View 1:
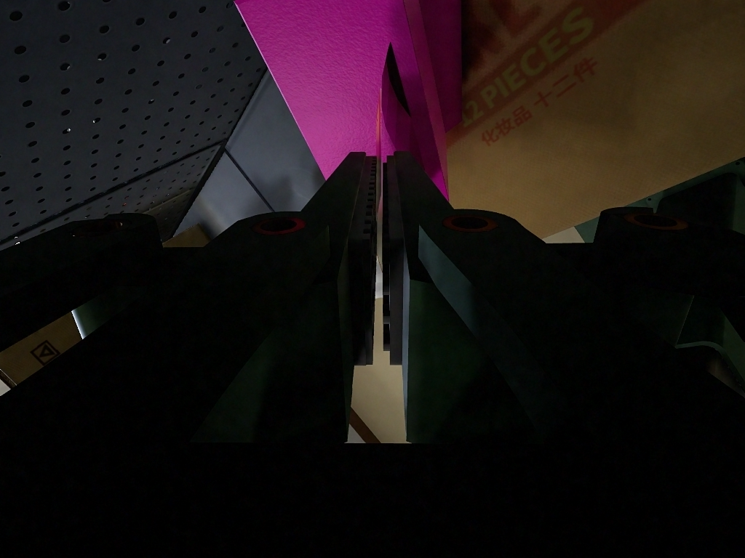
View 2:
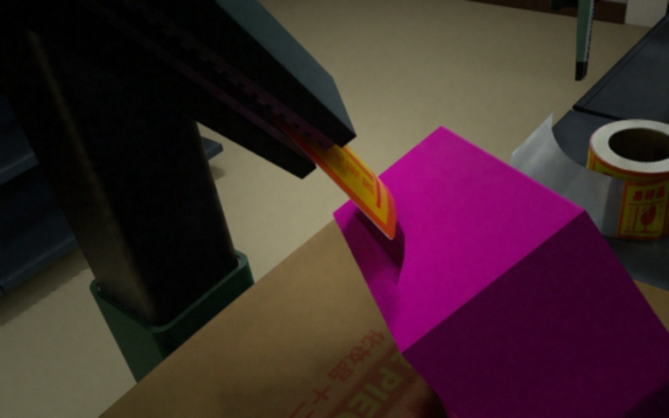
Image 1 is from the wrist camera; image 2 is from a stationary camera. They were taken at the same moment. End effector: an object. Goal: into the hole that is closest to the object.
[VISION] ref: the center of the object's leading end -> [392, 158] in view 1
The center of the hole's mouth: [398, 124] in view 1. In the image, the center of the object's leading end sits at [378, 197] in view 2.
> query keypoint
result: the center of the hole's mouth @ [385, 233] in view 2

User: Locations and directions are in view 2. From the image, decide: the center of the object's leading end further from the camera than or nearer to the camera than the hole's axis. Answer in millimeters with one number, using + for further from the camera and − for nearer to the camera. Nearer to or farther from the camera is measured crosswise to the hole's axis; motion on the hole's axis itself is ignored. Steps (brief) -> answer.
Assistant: View 2: leading end at [378, 197], hole at [385, 233]
View 1: leading end at [392, 158], hole at [398, 124]
Let g be the gap along the axis, d the offset away from view 2's camera, and s the offset to the right in view 2
s ≈ 4.7 mm
In view 2 it looks 9.0 mm out along the axis: 0.92 g + 0.4 d - 0.01 s = 9.0
In view 1 it looks 11.3 mm out along the axis: 0.56 g + 0.79 d + 0.27 s = 11.3
Solving: g = 6.2 mm, d = 8.3 mm
So: 8.3
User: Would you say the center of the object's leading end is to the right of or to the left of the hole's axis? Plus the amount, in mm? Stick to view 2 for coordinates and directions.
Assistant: 4.7 mm right
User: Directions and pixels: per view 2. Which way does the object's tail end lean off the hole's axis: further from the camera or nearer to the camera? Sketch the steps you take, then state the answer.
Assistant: Leading end at [378, 197]
10 mm back along its center line: [354, 173]
If it were straight, that would be at [356, 170]
The difference has a component of 0.5 px nearer to the camera
At about 1.14 px/mm, that's 0.5 / 1.14 = 0.4 mm
Its tail end leans asin(0.4 / 10) = 2° that way, so its leading end points further from the camera
So: Nearer
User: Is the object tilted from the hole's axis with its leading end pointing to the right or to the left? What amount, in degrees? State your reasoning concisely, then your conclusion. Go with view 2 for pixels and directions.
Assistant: Leading end at [378, 197]
10 mm back along its center line: [354, 173]
If it were straight, that would be at [356, 170]
The difference has a component of 2.7 px to the left
At about 3.7 px/mm, that's 2.7 / 3.7 = 0.7 mm
Its tail end leans asin(0.7 / 10) = 4° that way, so its leading end points to the right
So: 4° right
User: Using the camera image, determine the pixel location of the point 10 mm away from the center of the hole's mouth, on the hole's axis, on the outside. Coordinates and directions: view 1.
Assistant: [397, 142]
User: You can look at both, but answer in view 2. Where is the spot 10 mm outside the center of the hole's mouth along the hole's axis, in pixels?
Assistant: [363, 206]
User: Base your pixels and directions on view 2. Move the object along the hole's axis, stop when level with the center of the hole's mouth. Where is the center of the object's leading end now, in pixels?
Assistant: [391, 213]
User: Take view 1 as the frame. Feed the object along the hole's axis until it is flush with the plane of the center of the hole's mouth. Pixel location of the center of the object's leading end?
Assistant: [392, 147]
